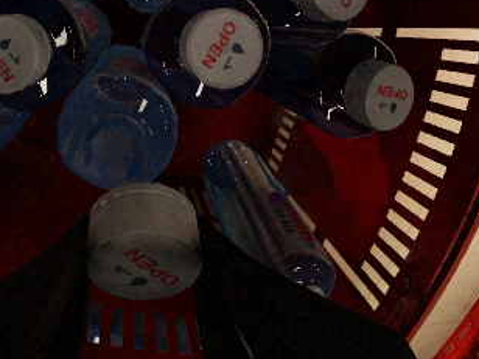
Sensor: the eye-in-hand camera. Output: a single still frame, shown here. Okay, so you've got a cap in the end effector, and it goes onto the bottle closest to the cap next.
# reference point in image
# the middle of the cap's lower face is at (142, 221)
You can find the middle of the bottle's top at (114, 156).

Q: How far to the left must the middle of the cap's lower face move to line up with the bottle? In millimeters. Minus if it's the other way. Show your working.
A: Leading end at (142, 221), bottle at (114, 156)
Gap along the axis ≈ 43.6 mm
Pushed straight on, it lands at (140, 167)
Its miss has a component of 26.4 px to the right
Scale that way ≈ 2.46 px/mm
Offset = 26.4 / 2.46 = 10.7 mm
Answer: 10.7
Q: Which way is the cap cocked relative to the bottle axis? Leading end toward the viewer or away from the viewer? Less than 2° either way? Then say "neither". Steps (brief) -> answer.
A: If it were straight, the cap would be seen about 31° from end-on
It's seen about 46° from end-on
Its tail end leans 46 - 31 = 15° away from the viewer, so its leading end points toward the viewer
Answer: Toward
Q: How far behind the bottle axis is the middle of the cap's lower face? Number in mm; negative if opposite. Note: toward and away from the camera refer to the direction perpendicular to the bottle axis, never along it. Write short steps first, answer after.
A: Leading end at (142, 221), bottle at (114, 156)
Gap along the axis ≈ 43.6 mm
Pushed straight on, it lands at (140, 167)
Its miss has a component of 10.0 px away from the viewer
Scale that way ≈ 2.26 px/mm
Offset = 10.0 / 2.26 = 4.4 mm
Answer: 4.4
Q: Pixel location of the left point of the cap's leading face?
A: (89, 219)
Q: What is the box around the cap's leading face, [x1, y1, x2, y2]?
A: [90, 181, 195, 254]
